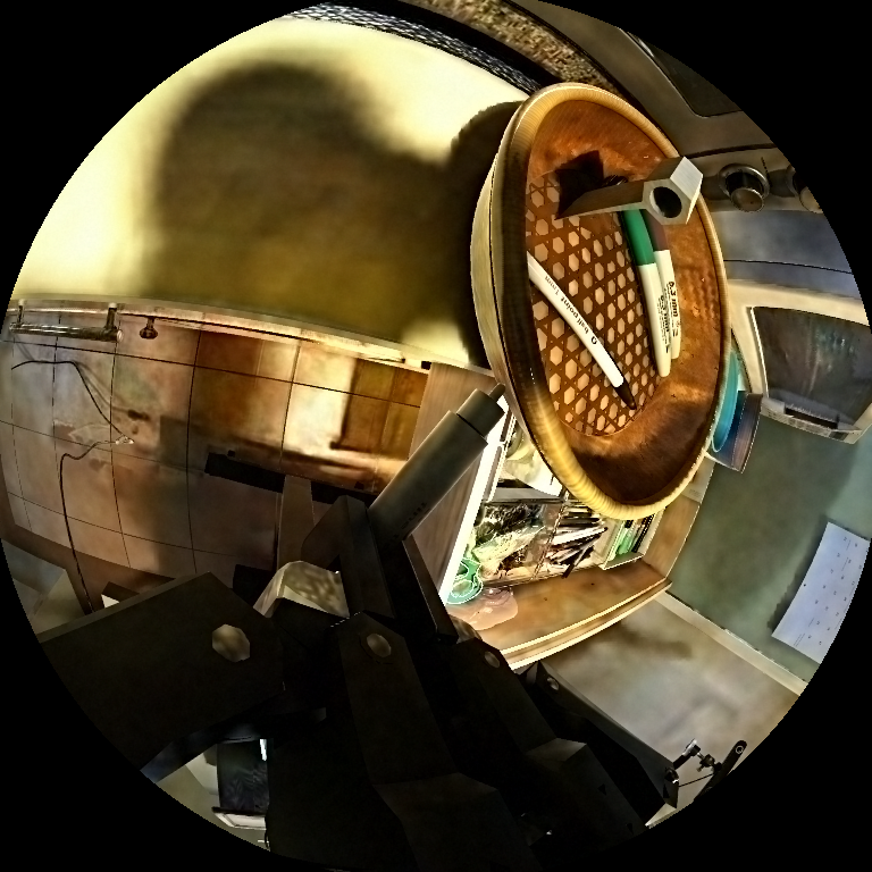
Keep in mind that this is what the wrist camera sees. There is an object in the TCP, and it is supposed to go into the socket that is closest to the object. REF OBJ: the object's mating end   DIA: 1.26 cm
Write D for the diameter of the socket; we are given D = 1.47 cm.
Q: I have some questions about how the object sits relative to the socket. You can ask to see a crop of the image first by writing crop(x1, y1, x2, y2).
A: crop(320, 50, 790, 520)
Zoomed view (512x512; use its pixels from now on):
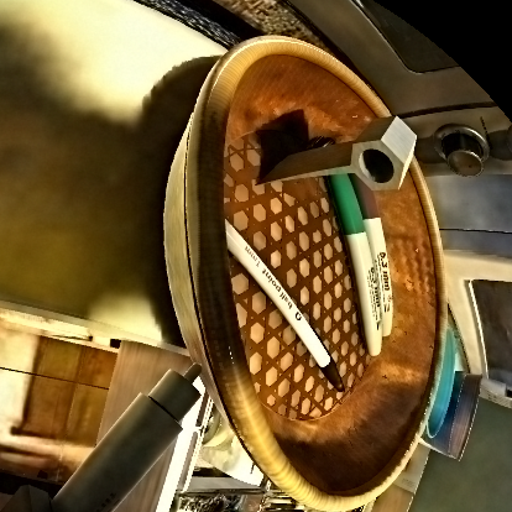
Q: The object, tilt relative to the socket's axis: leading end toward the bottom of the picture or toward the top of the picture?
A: Up
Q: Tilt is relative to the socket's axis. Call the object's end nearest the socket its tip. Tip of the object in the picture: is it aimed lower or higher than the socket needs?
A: higher
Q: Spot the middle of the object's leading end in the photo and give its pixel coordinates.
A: (200, 364)
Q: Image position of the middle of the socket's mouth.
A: (376, 166)
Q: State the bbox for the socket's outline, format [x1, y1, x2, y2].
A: [359, 149, 393, 182]
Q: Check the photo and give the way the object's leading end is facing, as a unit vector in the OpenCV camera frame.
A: [0.65, -0.76, -0.03]
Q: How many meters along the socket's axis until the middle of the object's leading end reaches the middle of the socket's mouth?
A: 0.1121 m
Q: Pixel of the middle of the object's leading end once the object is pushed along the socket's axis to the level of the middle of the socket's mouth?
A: (358, 161)
